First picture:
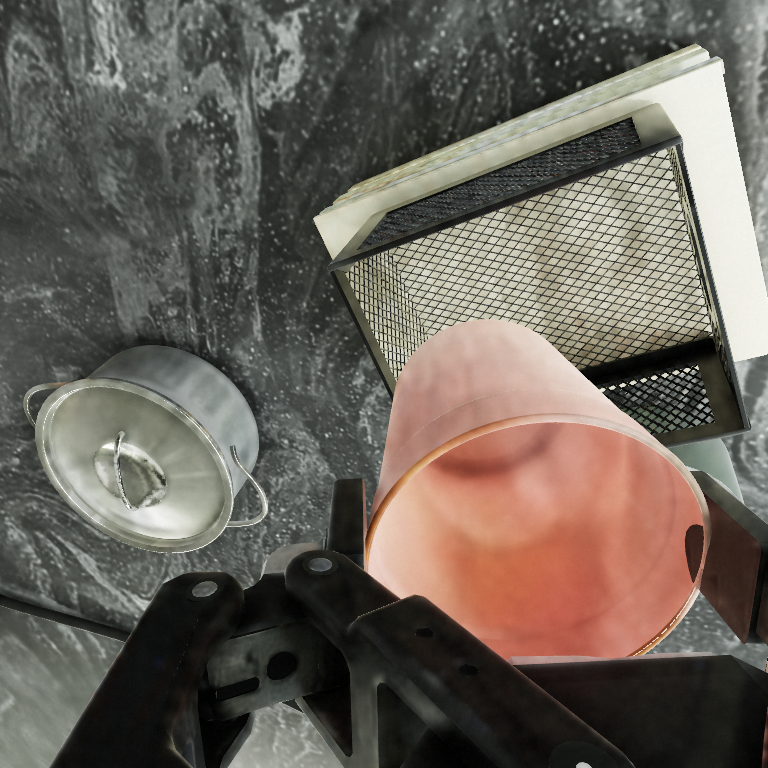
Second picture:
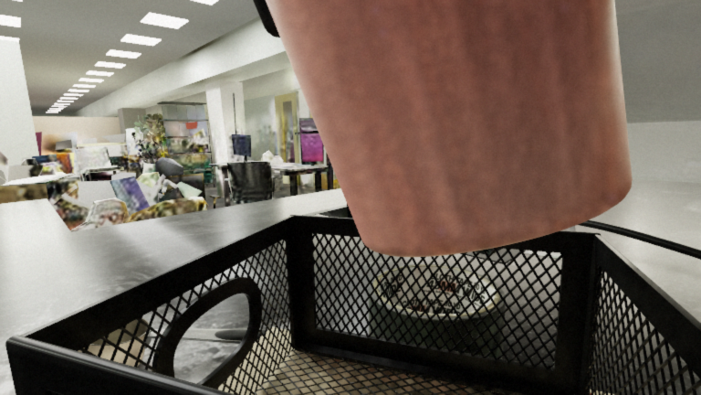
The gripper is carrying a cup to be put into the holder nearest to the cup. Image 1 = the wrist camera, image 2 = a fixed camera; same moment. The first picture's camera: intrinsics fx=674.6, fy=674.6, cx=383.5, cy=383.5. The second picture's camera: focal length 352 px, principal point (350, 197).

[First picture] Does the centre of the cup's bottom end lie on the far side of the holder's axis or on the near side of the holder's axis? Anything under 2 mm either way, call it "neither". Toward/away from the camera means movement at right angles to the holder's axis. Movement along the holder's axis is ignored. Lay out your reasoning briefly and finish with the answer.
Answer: The first picture: leading end at (480, 399), holder at (535, 348)
The second picture: leading end at (481, 217), holder at (393, 270)
Let g be the gap along the axis, d the offset away from the first picture's camera, and s the offset to the right in the first picture
s ≈ -14.5 mm
In the first picture it looks 18.3 mm out along the axis: 0.46 g + 0.89 d + 0.06 s = 18.3
In the second picture it looks 12.6 mm out along the axis: 0.93 g + 0.28 d + 0.25 s = 12.6
Solving: g = 13.0 mm, d = 14.8 mm
=> far side
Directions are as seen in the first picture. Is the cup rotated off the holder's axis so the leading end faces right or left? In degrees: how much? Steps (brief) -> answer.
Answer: Leading end at (480, 399)
50 mm back along its center line: (509, 485)
If it were straight, that would be at (457, 497)
The difference has a component of 48.9 px right
At about 3.89 px/mm, that's 48.9 / 3.89 = 12.6 mm
Its back end leans asin(12.6 / 50) = 15° that way, so its leading end points left
=> left, 15°
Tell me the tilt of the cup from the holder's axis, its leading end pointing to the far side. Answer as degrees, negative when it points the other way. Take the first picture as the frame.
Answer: 7
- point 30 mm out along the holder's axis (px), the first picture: (530, 395)
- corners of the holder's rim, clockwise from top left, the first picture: (332, 270), (676, 144), (746, 429), (438, 489)
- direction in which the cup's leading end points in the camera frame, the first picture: [-0.02, -0.42, 0.91]
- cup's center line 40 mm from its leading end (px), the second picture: (436, 49)
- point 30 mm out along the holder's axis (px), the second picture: (392, 146)
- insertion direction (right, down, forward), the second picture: [0.02, 0.98, 0.18]
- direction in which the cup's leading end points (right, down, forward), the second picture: [0.28, 0.96, 0.06]
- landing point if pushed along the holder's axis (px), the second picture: (479, 270)
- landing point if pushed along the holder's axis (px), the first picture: (485, 379)
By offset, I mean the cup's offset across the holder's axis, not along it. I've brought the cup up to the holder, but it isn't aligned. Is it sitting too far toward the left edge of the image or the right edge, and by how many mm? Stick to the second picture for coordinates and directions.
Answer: The right edge, 20.3 mm
